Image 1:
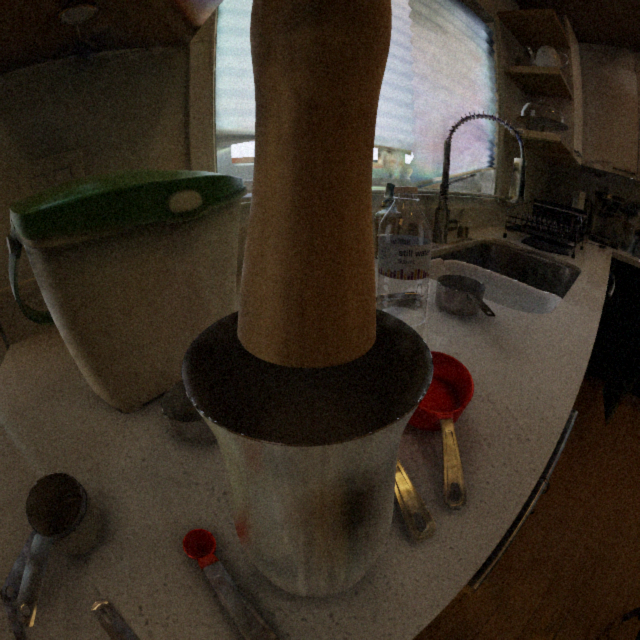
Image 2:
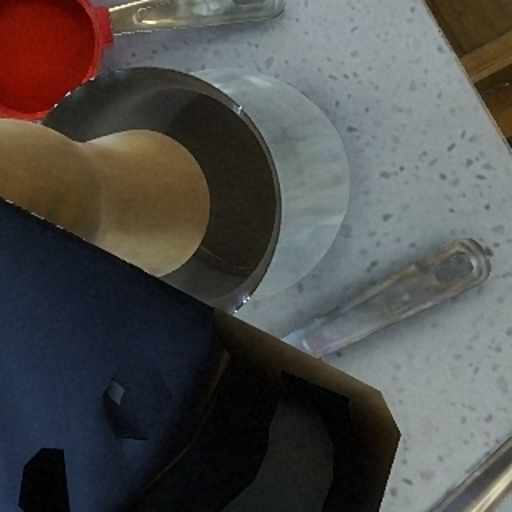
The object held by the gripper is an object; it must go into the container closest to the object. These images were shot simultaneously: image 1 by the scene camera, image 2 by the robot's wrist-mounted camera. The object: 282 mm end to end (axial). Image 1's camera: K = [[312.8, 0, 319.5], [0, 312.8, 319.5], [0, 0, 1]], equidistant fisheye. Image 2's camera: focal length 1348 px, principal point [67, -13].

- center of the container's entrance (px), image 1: [306, 350]
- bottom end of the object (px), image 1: [306, 334]
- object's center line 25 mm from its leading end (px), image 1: [309, 254]
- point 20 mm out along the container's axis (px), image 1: [305, 291]
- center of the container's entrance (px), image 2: [146, 202]
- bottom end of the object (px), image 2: [140, 203]
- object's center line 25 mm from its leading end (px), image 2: [111, 204]
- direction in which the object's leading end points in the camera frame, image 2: [0.37, 0.14, 0.92]
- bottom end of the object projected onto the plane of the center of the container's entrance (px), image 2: [145, 202]
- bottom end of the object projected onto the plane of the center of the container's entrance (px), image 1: [307, 349]
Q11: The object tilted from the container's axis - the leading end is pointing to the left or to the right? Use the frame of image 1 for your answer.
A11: left
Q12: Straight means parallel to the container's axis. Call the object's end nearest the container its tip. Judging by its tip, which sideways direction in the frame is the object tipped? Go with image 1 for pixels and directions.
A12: Left
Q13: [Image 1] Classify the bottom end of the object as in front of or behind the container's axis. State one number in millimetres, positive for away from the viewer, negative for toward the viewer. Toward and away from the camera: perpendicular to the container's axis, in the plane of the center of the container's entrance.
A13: 0.2
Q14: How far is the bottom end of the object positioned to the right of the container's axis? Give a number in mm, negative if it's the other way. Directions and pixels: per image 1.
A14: 0.1
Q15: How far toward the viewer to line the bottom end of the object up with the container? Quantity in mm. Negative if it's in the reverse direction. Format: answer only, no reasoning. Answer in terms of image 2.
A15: 0.1
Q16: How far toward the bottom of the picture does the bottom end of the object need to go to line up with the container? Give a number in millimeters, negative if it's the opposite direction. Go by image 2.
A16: 0.2
